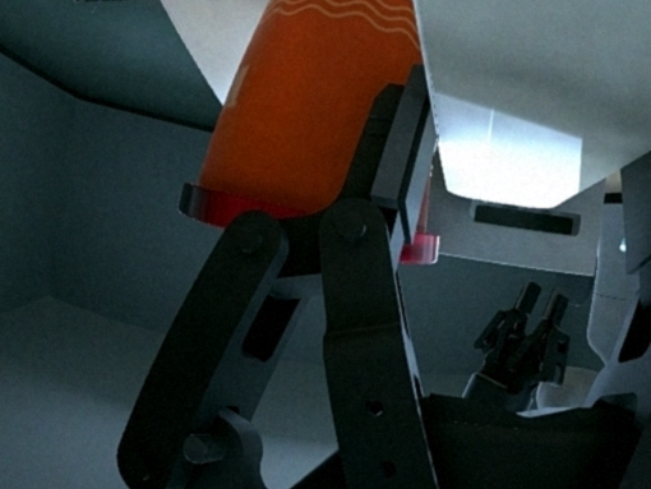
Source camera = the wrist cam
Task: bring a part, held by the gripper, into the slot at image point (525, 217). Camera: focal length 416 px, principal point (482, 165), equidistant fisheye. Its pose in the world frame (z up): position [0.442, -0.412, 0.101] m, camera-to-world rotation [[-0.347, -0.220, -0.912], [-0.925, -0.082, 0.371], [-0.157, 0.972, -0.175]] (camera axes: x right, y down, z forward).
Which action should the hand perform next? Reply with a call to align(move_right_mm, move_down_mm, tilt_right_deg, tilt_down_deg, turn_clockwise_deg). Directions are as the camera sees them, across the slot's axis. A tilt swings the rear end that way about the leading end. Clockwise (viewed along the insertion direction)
align(11.7, 10.6, -7, 2, 1)
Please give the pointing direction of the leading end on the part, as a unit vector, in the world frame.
[-0.92, 0.39, 0.05]
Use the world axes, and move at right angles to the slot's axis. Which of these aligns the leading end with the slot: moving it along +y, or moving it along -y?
-y
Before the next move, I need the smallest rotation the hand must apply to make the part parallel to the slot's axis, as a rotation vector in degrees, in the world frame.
[-1, -3, 6]
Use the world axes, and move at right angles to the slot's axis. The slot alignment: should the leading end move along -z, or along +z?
+z
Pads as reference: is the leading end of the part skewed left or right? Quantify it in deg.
0°
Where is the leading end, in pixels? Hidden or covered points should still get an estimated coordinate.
(500, 195)
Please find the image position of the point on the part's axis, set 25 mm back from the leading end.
(506, 186)
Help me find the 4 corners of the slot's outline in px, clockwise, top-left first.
(471, 198), (581, 214), (578, 236), (468, 220)
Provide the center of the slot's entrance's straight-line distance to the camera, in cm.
20.0 cm
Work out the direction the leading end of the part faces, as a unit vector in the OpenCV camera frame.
[-0.05, 0.22, 0.97]
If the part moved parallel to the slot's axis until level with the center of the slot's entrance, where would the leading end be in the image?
(500, 196)
